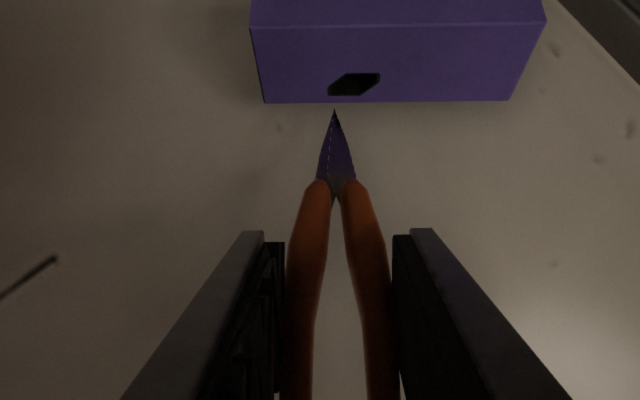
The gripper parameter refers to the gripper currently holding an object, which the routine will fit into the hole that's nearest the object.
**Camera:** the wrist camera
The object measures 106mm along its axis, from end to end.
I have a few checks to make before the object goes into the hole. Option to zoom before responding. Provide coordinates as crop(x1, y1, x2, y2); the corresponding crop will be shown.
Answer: crop(210, 30, 410, 230)
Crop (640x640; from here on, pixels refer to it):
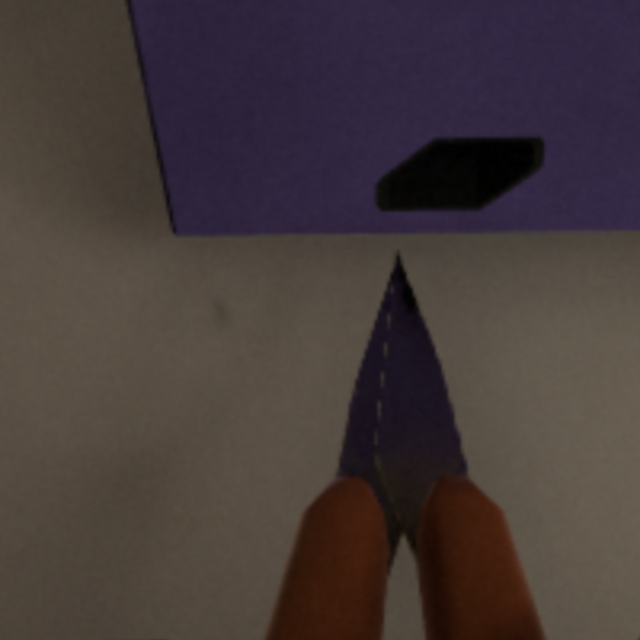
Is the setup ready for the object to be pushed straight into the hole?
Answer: No. Tilt the object's tail end 14° away from the camera, pivoting on its leading end. Shift the object 5 mm right and 5 mm towards the camera. Then slide it straight in.
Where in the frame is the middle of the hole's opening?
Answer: (458, 175)
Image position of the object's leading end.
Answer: (396, 258)
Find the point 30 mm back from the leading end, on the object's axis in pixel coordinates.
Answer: (403, 550)
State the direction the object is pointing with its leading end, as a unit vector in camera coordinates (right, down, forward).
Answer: [0.00, -0.75, 0.66]
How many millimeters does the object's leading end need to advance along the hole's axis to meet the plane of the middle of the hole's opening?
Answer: 4 mm
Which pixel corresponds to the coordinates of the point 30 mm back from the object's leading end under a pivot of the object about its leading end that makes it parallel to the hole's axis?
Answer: (398, 610)
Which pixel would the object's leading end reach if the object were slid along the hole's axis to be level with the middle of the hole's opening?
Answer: (396, 221)
